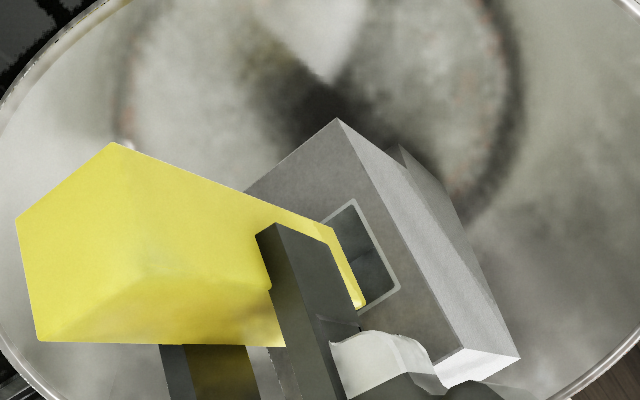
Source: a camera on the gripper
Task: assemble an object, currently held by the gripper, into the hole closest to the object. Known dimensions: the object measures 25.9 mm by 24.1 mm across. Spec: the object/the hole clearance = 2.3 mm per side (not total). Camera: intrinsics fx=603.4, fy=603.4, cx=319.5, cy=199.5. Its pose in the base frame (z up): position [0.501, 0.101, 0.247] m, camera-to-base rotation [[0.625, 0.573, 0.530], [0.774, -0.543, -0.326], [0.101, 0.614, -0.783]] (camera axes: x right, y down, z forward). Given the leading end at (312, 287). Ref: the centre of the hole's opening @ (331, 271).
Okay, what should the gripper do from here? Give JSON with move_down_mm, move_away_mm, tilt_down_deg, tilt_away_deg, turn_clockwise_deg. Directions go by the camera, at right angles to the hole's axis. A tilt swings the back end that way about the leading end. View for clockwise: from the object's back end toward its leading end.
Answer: {"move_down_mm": -5.7, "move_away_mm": 0.1, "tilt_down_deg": -2, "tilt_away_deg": 4, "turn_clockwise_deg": -3}

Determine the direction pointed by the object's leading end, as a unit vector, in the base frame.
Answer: [0.87, -0.03, -0.48]

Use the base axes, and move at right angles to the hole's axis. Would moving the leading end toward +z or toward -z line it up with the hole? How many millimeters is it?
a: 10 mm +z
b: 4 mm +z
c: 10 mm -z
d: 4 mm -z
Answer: d

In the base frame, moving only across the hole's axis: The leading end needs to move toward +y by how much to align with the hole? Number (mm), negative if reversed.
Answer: +4
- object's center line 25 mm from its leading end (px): (261, 277)
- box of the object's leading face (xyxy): [261, 226, 368, 348]
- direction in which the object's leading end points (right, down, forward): [0.48, 0.22, 0.85]
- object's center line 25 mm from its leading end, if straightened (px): (257, 272)
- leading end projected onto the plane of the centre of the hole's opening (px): (326, 290)
